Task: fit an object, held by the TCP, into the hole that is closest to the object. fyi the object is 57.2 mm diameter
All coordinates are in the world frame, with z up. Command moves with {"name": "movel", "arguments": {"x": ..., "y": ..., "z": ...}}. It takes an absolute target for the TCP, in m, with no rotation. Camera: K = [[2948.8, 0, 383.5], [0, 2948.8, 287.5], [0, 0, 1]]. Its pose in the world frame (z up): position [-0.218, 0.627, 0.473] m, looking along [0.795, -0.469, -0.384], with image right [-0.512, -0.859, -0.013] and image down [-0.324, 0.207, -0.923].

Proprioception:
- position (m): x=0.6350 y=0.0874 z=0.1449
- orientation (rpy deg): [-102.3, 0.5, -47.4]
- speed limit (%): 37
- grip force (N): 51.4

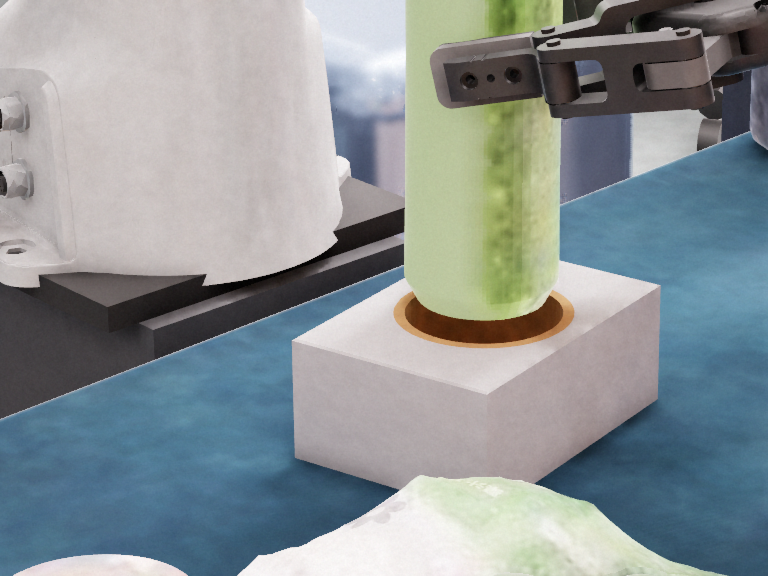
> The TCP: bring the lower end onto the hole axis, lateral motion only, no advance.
{"name": "movel", "arguments": {"x": 0.6273, "y": 0.0911, "z": 0.1449}}
